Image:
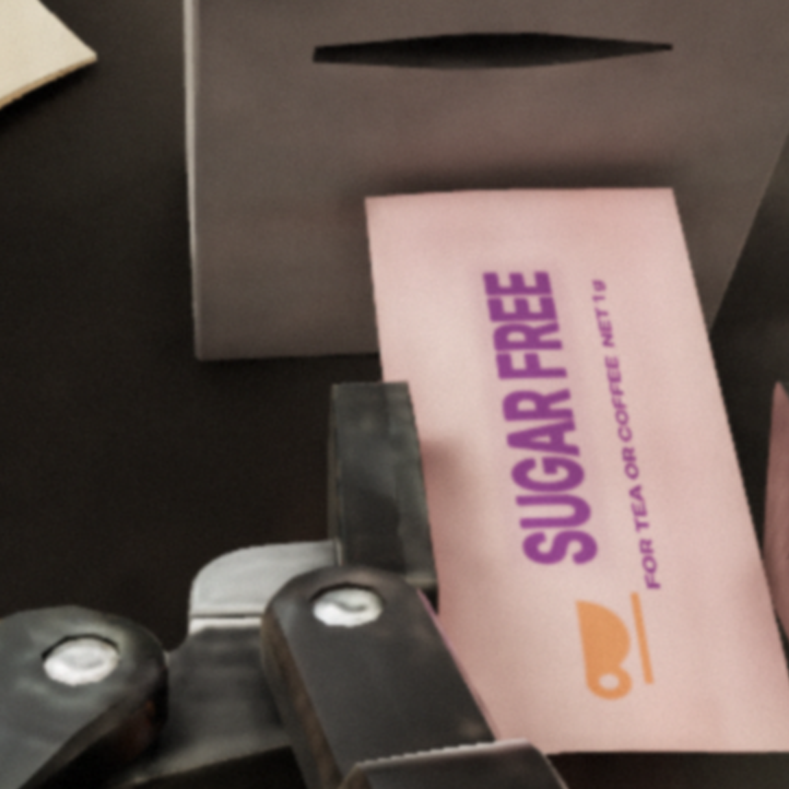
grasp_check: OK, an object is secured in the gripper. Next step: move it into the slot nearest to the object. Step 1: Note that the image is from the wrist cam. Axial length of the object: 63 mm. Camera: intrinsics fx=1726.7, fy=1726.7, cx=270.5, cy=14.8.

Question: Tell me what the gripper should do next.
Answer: Shift the object 22 mm closer to the camera. Then slide it straight in.

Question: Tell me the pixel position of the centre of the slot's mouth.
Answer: (494,51)

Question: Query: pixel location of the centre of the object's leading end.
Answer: (519,190)

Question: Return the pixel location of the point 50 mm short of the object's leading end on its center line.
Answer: (589,622)

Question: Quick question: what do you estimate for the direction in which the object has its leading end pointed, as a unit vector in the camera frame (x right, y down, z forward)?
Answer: [-0.04, -0.74, 0.67]

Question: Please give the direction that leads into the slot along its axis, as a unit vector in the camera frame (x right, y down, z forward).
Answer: [-0.07, -0.74, 0.67]

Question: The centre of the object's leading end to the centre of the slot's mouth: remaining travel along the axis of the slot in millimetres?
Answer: 2 mm

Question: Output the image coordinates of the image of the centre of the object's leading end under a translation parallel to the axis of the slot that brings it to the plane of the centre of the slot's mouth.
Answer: (515,175)

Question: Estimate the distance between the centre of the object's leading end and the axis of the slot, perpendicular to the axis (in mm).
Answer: 22 mm
